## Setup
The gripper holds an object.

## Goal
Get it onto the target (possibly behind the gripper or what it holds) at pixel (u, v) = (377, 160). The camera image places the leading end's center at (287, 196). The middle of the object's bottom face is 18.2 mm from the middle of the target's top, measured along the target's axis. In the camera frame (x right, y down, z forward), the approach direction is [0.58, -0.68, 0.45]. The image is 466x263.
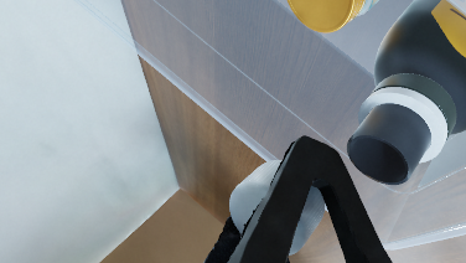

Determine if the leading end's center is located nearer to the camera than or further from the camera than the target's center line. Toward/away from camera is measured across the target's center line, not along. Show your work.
Leading end at (287, 196), target at (377, 160)
Gap along the axis ≈ 18.2 mm
Pushed straight on, it lands at (314, 163)
Its miss has a component of 39.2 px further from the camera
Scale that way ≈ 1.54 px/mm
Offset = 39.2 / 1.54 = 25.5 mm
Answer: further
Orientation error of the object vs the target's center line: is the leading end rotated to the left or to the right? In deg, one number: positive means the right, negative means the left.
0
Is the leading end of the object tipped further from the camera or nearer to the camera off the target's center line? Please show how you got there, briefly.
If it were straight, the object would be seen about 68° from end-on
It's seen about 45° from end-on
Its tail end leans 68 - 45 = 23° nearer to the camera, so its leading end points further from the camera
Answer: further
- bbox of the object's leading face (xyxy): [253, 159, 325, 229]
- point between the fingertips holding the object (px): (281, 190)
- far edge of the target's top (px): (363, 174)
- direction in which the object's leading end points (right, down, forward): [0.46, -0.46, 0.76]
